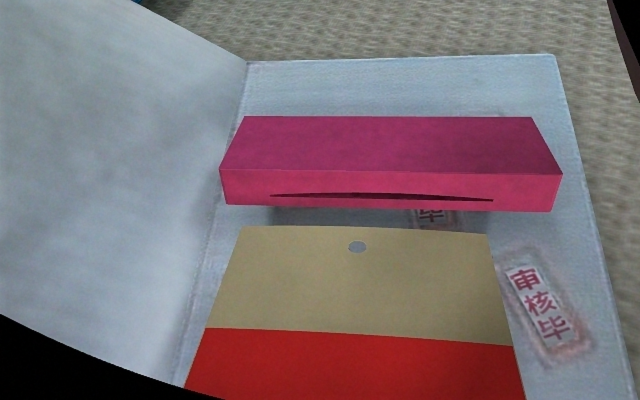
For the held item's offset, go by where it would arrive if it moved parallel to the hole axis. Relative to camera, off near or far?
Near
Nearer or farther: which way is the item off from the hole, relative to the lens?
Nearer
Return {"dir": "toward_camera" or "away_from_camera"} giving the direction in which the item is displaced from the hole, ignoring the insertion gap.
{"dir": "toward_camera"}
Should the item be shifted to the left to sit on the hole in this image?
No
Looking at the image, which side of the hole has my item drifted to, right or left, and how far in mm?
Left, 5.2 mm
